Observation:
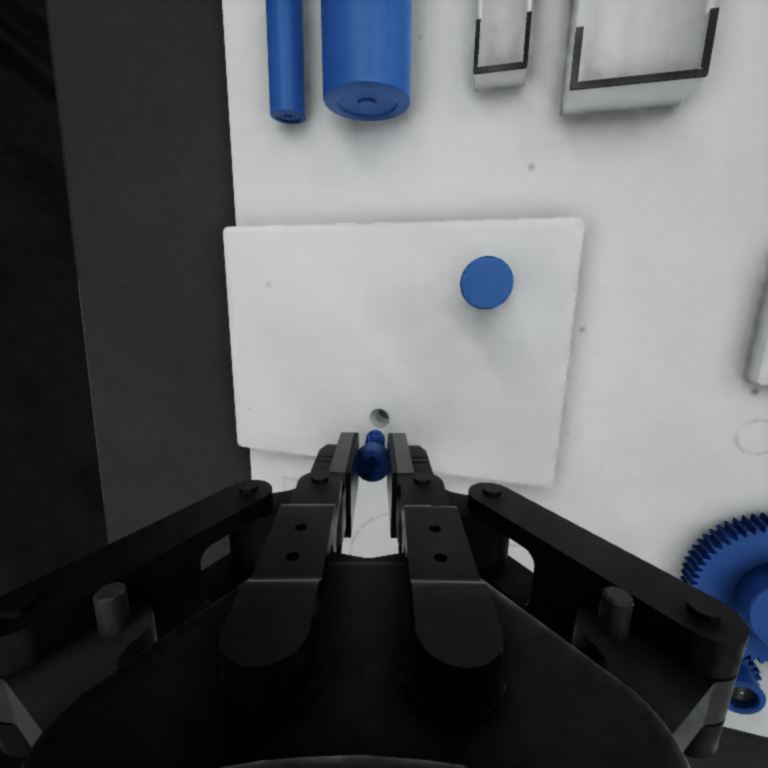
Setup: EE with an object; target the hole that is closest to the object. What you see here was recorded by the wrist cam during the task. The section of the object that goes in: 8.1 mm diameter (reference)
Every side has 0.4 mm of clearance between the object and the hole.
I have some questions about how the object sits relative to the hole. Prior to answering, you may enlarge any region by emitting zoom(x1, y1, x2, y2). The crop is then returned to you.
zoom(310, 390, 410, 490)
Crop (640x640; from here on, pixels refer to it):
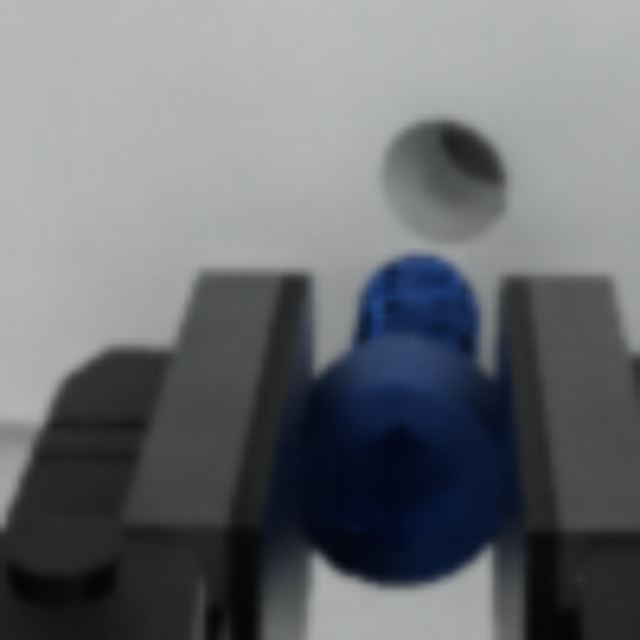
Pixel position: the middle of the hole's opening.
(442, 183)
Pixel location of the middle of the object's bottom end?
(419, 311)
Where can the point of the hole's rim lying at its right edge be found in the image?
(504, 188)
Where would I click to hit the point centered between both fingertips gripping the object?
(401, 472)
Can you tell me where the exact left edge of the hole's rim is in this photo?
(381, 177)
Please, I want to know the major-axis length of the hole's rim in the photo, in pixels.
128 px
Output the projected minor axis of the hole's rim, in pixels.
116 px
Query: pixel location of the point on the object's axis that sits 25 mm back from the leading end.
(401, 466)
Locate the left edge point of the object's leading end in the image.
(358, 310)
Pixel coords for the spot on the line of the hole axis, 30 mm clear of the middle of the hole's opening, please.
(301, 331)
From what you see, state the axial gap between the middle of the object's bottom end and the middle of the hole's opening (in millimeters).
8.9 mm
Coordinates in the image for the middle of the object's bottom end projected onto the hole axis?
(405, 222)
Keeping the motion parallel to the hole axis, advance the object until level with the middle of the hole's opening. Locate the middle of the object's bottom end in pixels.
(455, 268)
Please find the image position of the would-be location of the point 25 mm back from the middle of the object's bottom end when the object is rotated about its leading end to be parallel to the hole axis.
(296, 456)
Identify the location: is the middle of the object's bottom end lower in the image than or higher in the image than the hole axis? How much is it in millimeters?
Lower, 6.2 mm
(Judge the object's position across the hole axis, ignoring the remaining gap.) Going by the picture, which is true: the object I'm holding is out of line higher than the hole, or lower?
lower
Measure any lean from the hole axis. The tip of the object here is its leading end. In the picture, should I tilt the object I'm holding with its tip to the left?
No
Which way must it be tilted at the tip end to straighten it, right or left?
right
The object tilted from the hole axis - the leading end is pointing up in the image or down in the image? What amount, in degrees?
0°
